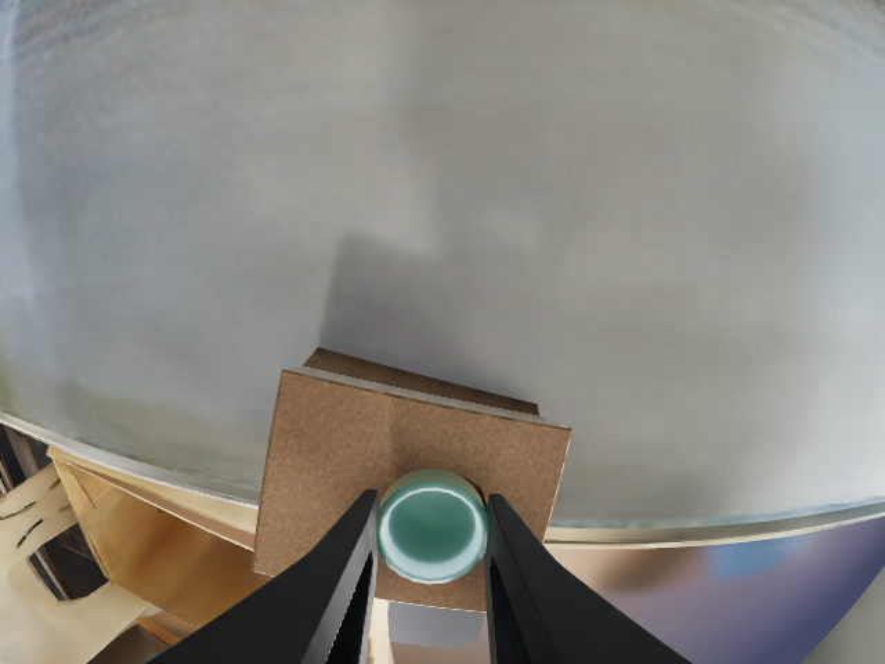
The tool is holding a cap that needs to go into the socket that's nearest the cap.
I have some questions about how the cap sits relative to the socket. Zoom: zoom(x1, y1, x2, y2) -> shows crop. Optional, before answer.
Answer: zoom(290, 400, 500, 610)
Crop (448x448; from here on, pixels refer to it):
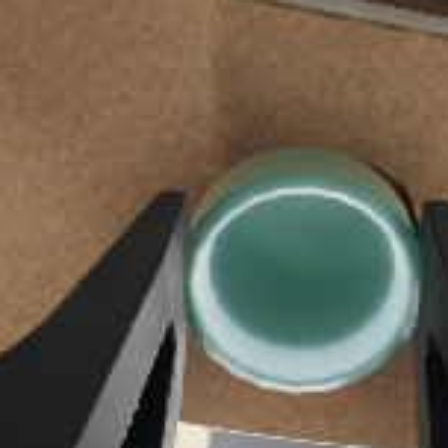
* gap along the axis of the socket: 9 mm
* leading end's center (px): (301, 253)

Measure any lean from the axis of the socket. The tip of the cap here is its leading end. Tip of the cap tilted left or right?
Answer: Right

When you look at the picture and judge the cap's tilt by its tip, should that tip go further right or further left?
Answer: The tip should go further left.

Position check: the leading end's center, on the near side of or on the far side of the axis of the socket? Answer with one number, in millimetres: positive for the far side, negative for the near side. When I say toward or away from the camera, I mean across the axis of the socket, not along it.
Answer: -5

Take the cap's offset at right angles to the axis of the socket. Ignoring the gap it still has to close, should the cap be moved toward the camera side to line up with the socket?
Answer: No
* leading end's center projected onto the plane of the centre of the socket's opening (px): (295, 230)
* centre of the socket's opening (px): (320, 260)
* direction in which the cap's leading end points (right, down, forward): [-0.03, 0.05, 1.00]
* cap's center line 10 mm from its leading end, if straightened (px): (309, 284)
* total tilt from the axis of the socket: 5°
